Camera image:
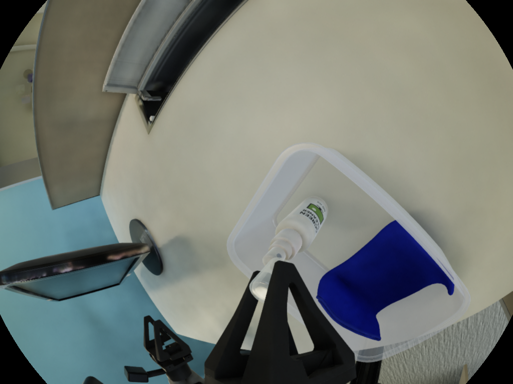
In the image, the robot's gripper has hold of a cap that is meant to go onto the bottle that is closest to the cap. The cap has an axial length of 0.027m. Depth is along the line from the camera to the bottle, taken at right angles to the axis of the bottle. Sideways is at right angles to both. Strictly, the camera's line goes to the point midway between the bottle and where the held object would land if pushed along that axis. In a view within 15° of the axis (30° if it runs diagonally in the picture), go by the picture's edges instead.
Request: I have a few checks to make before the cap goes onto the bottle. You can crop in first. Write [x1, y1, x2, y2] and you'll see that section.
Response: [240, 210, 340, 310]
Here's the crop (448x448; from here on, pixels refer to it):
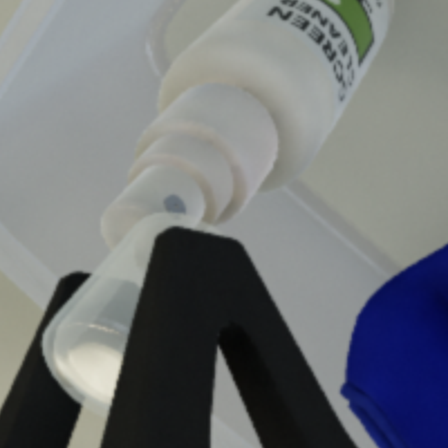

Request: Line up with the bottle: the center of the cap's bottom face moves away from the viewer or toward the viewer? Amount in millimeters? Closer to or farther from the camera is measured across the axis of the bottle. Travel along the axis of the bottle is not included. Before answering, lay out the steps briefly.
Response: Leading end at (188, 265), bottle at (134, 238)
Gap along the axis ≈ 2.4 mm
Pushed straight on, it lands at (195, 256)
Its miss has a component of 22.8 px toward the viewer
Scale that way ≈ 4.42 px/mm
Offset = 22.8 / 4.42 = 5.2 mm
So: 5.2 mm away

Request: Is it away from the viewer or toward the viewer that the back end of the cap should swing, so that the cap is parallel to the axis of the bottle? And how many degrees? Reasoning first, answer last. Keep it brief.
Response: If it were straight, the cap would be seen about 44° from end-on
It's seen about 47° from end-on
Its back end leans 47 - 44 = 3° away from the viewer, so its leading end points toward the viewer
So: 3° toward

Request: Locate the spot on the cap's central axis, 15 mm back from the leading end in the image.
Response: (144, 324)

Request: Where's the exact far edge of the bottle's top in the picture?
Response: (116, 260)

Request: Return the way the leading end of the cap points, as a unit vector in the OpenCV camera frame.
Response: [0.53, -0.30, 0.79]

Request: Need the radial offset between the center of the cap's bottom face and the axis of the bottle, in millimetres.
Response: 11.0
